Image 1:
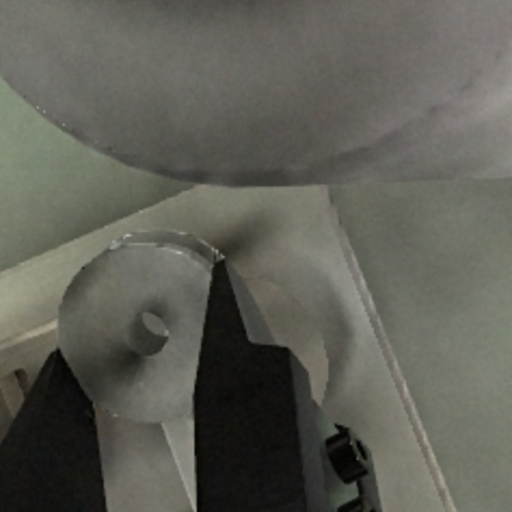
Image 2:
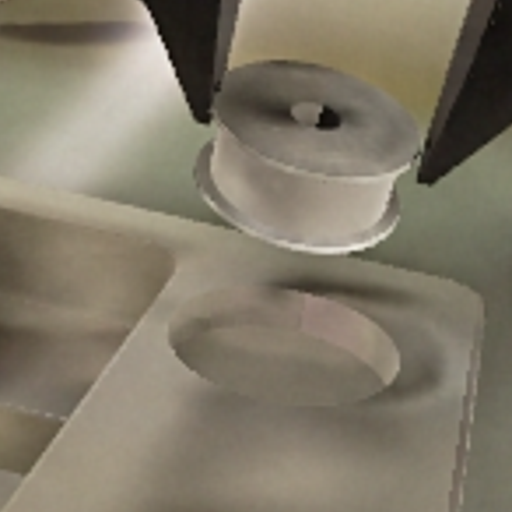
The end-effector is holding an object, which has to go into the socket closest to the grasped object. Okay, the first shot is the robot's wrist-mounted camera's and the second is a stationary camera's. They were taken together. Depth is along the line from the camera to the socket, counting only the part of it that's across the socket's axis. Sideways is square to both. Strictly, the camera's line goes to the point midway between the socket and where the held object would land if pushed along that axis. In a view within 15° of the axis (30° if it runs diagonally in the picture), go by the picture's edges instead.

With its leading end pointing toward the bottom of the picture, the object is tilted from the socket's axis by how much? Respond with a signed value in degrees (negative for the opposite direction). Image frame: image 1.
-11
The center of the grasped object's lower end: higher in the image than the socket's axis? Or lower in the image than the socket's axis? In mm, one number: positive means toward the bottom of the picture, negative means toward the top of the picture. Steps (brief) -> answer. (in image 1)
Leading end at [163, 314], socket at [242, 365]
Gap along the axis ≈ 14.4 mm
Pushed straight in, it lands at [199, 302]
Its miss has a component of 74.8 px toward the top of the picture
Scale that way ≈ 6.46 px/mm
Offset = 74.8 / 6.46 = 11.6 mm
Answer: -11.6
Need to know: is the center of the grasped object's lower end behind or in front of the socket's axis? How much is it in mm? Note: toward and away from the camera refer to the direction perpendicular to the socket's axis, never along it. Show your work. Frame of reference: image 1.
Image 1: leading end at [163, 314], socket at [242, 365]
Image 2: leading end at [297, 189], socket at [283, 341]
Let g be the gap along the axis, d the offset away from image 1's camera, and s the offset downward in image 1
s ≈ -11.6 mm
In image 1 it looks 7.3 mm out along the axis: 0.38 g + 0.92 d + 0.07 s = 7.3
In image 2 it looks 18.2 mm out along the axis: 0.88 g + 0.05 d - 0.47 s = 18.2
Solving: g = 14.3 mm, d = 2.9 mm
Answer: 2.9 mm behind
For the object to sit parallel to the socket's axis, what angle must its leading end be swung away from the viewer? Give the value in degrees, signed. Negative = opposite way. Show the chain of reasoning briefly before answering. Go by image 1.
Leading end at [163, 314]
10 mm back along its center line: [146, 333]
If it were straight, that would be at [134, 323]
The difference has a component of 6.9 px toward the viewer
At about 6.55 px/mm, that's 6.9 / 6.55 = 1.1 mm
Its tail end leans asin(1.1 / 10) = 6° that way, so its leading end points away from the viewer
Answer: -6
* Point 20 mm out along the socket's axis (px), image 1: [194, 388]
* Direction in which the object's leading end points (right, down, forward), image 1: [0.14, -0.14, 0.98]
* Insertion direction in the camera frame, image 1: [0.31, -0.01, 0.95]
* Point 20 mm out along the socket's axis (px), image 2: [311, 182]
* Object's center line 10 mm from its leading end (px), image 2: [316, 120]
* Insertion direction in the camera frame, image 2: [-0.17, 0.94, 0.30]
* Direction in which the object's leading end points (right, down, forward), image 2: [-0.24, 0.84, 0.48]
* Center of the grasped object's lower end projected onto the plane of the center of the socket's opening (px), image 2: [279, 294]
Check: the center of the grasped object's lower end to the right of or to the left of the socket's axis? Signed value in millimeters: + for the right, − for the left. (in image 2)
-1.5
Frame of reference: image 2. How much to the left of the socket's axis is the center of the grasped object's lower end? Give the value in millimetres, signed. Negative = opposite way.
1.5
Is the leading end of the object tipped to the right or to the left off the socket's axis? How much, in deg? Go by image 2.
5° left
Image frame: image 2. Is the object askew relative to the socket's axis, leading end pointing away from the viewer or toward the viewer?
Away
